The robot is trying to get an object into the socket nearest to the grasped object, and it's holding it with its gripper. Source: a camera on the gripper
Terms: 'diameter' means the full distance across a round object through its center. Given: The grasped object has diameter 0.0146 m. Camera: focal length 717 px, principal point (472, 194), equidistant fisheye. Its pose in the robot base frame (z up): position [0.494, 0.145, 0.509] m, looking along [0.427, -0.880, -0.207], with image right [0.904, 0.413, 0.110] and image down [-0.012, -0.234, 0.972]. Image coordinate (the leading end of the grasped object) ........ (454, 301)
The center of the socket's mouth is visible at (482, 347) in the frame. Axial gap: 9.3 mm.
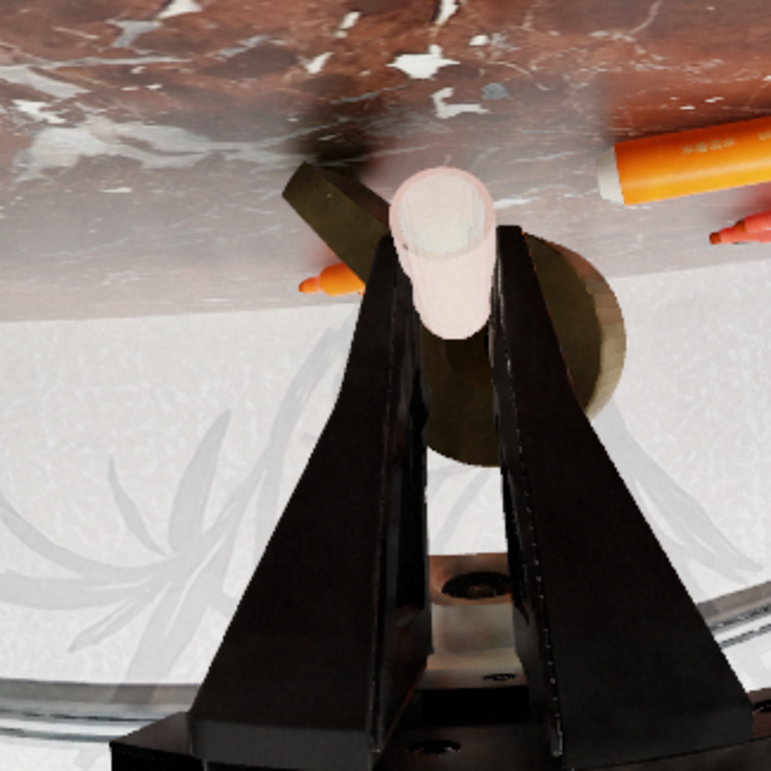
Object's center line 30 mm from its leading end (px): (444, 230)
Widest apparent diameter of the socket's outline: 79 px
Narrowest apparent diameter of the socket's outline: 74 px
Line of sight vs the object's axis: 19.7 degrees
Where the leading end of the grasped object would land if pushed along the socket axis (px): (473, 302)
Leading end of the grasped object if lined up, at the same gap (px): (463, 350)
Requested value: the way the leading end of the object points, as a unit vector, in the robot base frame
[0.40, -0.88, 0.28]
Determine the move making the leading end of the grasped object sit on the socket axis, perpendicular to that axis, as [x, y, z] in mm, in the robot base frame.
[0.6, 0.6, 8.9]
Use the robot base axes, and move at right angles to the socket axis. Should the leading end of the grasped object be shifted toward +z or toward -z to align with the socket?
+z
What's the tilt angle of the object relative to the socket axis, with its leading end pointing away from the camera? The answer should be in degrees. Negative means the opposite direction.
20.6
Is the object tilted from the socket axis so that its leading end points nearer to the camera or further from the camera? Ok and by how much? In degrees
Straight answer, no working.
Further, 20.6 degrees
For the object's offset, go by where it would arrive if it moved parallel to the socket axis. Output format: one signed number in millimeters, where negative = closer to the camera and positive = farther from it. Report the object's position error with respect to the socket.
1.5
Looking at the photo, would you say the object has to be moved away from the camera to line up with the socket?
No
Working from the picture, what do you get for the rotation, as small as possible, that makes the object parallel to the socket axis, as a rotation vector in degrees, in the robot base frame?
[11, 12, 21]
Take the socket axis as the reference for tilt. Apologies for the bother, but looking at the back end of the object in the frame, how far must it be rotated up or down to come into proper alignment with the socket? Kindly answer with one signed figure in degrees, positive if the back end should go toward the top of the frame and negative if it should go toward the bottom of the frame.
-17.6°
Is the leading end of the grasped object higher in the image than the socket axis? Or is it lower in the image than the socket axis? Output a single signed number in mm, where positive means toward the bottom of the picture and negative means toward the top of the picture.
-8.8
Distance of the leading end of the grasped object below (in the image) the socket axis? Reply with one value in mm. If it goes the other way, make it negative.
-8.8
